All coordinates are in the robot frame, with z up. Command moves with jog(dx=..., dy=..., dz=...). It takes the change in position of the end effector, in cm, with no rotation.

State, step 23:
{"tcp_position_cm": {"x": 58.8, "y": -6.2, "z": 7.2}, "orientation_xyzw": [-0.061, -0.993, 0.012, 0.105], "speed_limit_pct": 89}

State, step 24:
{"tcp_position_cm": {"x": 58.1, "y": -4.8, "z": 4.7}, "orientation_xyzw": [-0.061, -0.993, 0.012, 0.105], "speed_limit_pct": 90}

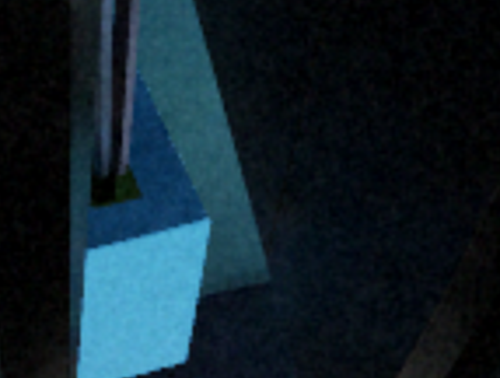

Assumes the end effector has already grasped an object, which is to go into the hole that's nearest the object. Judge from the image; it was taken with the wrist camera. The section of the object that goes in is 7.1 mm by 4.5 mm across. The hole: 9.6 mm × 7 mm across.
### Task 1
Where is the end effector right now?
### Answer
{"x": 58.1, "y": -4.8, "z": 4.7}
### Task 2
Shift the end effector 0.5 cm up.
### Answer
jog(dx=0.0, dy=0.0, dz=0.5)
